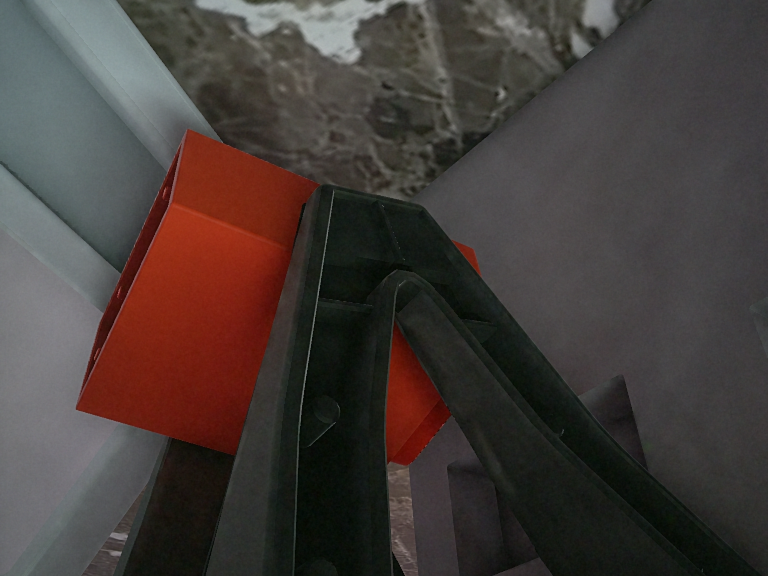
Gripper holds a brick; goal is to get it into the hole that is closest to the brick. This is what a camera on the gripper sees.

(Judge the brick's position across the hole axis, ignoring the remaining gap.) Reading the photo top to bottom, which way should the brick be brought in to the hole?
Toward the bottom
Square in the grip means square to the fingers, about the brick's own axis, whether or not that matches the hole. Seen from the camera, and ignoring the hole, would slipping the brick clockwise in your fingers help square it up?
Yes
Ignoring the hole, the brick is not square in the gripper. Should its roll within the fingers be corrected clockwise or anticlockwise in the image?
Clockwise
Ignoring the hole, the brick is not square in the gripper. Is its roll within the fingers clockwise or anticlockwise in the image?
Anticlockwise
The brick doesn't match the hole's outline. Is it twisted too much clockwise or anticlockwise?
anticlockwise
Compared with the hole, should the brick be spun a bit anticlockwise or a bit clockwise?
clockwise
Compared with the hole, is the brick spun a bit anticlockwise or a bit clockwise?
anticlockwise
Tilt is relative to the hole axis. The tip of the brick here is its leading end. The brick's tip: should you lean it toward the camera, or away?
away
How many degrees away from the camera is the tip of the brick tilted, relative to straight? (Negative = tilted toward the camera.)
-12.9°
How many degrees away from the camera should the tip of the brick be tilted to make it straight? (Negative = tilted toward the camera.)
12.9°
